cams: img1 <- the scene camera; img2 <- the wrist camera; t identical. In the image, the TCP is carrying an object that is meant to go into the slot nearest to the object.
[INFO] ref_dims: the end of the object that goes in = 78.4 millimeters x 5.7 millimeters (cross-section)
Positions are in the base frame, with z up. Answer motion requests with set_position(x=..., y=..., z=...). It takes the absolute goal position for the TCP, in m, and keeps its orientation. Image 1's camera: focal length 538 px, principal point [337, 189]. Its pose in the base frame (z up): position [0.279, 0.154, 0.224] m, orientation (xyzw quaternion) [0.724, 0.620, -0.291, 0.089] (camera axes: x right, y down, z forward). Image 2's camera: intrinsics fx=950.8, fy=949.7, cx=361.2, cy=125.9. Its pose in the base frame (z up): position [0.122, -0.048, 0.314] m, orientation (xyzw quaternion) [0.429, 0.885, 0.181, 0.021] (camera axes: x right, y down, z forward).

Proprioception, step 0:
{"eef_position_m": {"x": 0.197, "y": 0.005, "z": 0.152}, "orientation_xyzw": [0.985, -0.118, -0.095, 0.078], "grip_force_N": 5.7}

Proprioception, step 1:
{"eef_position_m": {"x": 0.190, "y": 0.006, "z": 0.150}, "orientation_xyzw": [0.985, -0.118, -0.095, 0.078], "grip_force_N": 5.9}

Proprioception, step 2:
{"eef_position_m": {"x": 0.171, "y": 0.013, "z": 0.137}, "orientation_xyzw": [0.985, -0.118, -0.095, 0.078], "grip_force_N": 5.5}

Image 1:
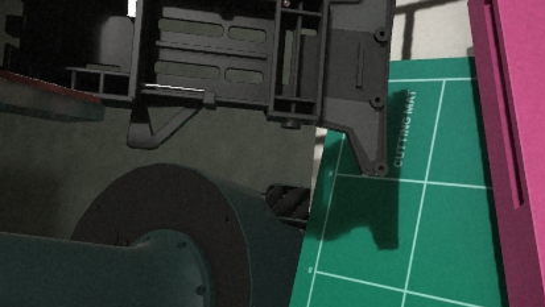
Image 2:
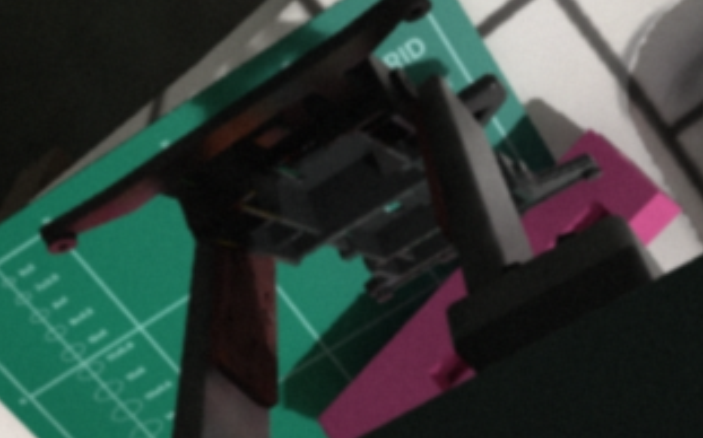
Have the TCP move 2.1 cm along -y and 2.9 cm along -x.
set_position(x=0.142, y=-0.008, z=0.137)
